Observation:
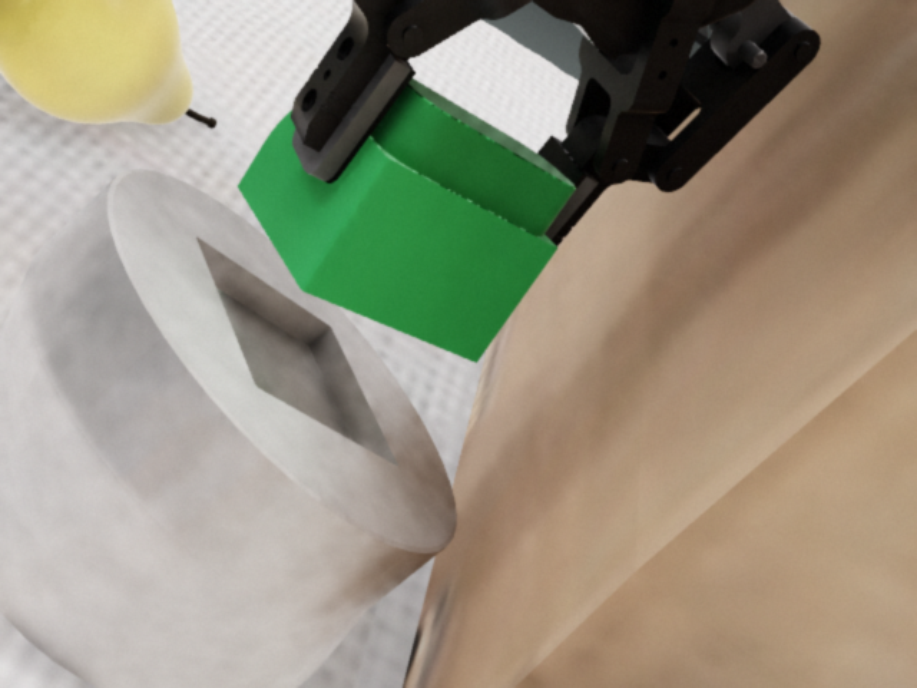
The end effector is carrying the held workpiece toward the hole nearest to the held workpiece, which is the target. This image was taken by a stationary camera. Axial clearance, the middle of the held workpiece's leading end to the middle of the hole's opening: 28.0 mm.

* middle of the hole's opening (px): (298, 352)
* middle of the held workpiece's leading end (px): (355, 273)
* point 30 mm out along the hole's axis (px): (374, 286)
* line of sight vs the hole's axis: 72 degrees
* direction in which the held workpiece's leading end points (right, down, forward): [-0.55, 0.79, 0.26]
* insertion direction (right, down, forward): [-0.75, 0.63, 0.20]
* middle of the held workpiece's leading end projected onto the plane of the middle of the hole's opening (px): (285, 334)
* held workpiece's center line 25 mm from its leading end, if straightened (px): (420, 216)
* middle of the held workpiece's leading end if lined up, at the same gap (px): (369, 291)
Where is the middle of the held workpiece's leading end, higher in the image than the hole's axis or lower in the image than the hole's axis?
higher
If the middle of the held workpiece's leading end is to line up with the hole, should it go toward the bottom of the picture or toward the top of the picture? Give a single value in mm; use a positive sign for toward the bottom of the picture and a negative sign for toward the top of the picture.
6.3
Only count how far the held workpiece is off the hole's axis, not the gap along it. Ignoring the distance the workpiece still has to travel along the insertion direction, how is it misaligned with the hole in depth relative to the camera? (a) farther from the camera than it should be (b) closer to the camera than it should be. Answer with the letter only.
a
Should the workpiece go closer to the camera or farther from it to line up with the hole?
Closer
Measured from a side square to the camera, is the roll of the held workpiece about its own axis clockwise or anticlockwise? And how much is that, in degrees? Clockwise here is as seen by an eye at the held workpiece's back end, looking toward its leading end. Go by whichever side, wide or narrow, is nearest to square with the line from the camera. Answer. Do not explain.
33 degrees anticlockwise
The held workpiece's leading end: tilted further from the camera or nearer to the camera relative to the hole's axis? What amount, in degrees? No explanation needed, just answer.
3 degrees further
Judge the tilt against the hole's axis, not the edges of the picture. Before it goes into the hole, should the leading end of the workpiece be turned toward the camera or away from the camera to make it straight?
toward
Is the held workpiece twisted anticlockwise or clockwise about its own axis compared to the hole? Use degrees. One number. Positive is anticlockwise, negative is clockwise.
-6
